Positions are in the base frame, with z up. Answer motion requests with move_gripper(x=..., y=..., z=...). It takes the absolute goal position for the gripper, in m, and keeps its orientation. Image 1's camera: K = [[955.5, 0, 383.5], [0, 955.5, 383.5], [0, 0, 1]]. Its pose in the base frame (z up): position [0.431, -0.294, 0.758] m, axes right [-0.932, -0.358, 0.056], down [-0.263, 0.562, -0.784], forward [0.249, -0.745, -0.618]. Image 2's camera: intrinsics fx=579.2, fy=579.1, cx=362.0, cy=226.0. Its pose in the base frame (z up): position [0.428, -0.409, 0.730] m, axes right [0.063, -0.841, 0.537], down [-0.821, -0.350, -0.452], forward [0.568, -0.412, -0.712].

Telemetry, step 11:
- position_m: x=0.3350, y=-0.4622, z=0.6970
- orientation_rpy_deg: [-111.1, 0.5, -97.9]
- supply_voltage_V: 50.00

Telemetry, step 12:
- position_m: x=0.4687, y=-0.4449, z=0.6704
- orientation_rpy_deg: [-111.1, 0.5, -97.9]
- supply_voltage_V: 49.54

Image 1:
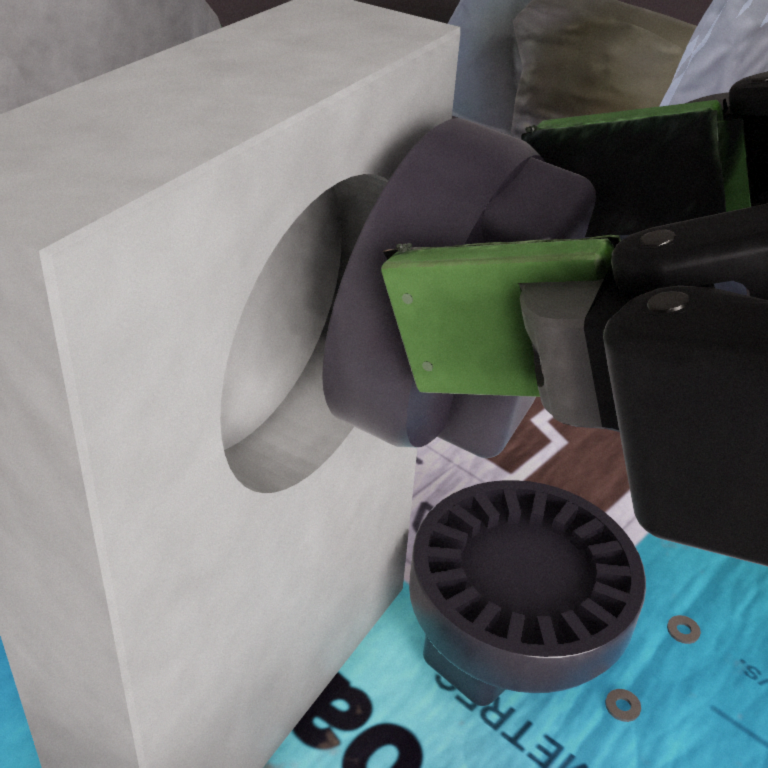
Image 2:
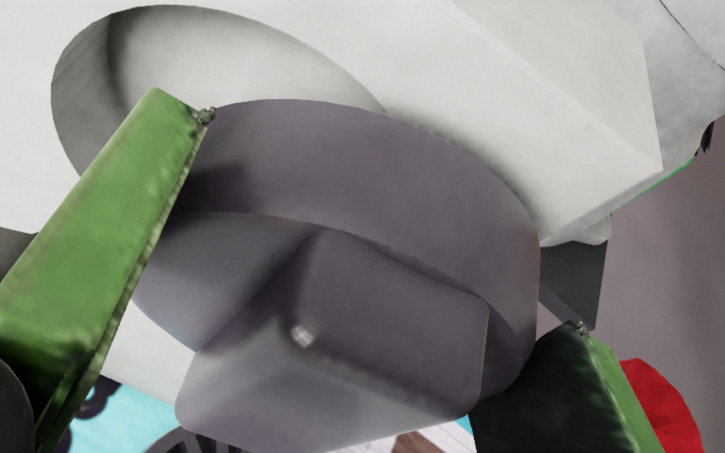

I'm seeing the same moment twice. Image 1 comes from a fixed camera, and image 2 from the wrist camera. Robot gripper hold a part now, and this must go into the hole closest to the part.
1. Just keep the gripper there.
move_gripper(x=0.4687, y=-0.4449, z=0.6704)

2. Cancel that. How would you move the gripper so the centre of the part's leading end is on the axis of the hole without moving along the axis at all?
move_gripper(x=0.4721, y=-0.4271, z=0.6630)

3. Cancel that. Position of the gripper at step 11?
x=0.3350, y=-0.4622, z=0.6970
